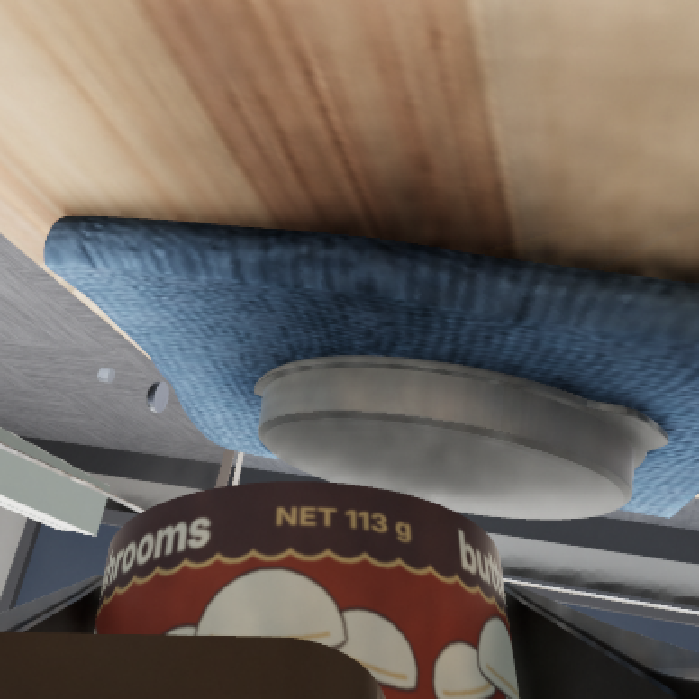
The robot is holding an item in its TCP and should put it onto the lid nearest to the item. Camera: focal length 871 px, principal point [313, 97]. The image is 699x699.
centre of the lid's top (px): [436, 474]
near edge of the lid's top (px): [455, 427]
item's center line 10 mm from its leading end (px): [302, 636]
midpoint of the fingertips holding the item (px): [296, 602]
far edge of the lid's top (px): [423, 507]
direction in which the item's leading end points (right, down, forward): [0.01, -0.66, 0.75]
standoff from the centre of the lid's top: 17 mm
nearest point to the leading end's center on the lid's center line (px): [425, 589]
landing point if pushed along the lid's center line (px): [321, 462]

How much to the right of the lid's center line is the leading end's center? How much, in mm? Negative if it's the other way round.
-20

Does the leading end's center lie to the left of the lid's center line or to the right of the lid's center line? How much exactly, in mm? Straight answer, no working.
left, 20 mm

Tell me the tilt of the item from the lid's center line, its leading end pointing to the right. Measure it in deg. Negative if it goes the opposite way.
-10

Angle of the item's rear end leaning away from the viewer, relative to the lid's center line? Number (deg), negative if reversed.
-14

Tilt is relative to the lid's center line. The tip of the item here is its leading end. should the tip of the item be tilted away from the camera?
no

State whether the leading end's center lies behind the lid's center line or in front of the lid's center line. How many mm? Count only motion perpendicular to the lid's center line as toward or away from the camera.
behind, 7 mm

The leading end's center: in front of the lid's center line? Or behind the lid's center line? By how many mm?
behind, 7 mm
